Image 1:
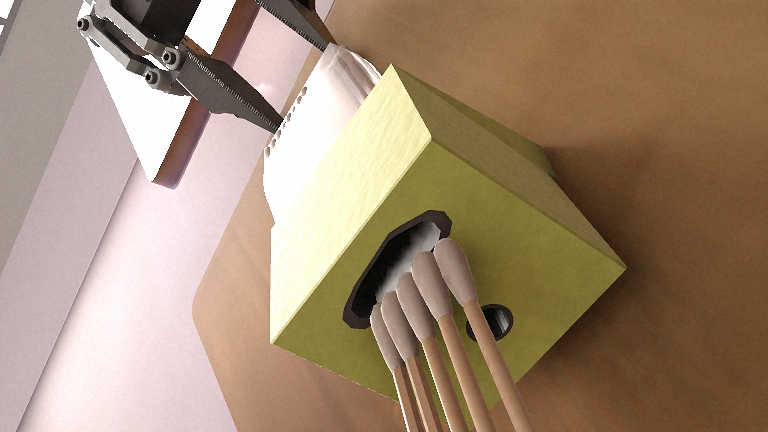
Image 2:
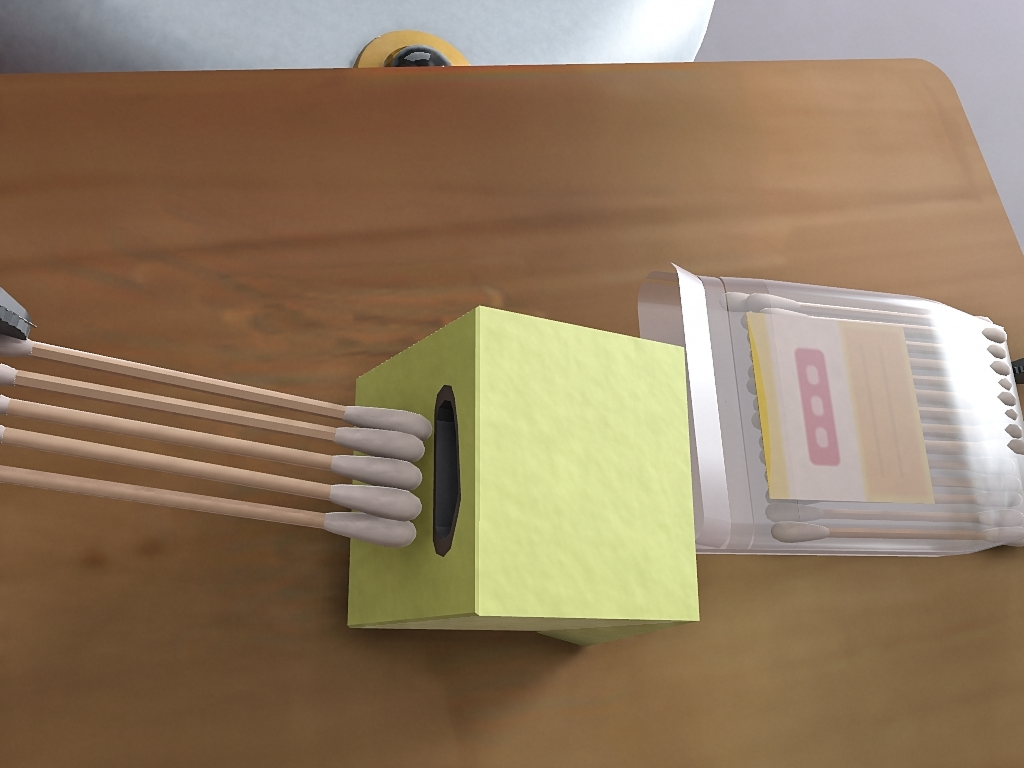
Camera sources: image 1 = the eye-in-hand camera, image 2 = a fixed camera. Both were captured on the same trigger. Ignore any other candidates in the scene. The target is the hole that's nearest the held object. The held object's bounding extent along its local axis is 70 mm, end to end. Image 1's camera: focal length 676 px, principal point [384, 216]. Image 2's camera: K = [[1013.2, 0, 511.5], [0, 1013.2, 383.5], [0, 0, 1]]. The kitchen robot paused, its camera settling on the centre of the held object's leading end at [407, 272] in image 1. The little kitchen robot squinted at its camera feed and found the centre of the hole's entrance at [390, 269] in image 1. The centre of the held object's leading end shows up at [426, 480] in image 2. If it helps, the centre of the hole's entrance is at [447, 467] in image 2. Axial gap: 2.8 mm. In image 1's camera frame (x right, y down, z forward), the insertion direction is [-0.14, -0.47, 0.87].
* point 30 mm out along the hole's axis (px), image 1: [426, 399]
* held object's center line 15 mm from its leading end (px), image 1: [432, 345]
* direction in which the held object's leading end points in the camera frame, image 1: [-0.21, -0.62, 0.75]
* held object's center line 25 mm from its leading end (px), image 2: [255, 449]
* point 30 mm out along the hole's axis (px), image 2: [247, 446]
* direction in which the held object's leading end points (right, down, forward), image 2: [0.92, 0.20, 0.33]
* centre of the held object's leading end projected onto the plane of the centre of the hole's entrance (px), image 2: [442, 482]
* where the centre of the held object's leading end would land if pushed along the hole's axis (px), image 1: [404, 263]
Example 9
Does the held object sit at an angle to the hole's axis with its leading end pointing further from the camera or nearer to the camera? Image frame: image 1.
nearer
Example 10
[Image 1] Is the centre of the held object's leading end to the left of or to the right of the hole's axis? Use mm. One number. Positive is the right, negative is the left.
2.4
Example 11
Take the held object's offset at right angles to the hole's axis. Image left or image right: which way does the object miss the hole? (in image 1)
Image right
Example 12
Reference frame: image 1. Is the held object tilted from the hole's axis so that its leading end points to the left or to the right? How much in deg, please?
1 degree left
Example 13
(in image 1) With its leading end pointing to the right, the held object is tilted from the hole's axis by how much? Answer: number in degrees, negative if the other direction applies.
-1
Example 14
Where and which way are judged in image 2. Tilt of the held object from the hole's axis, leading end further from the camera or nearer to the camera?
nearer
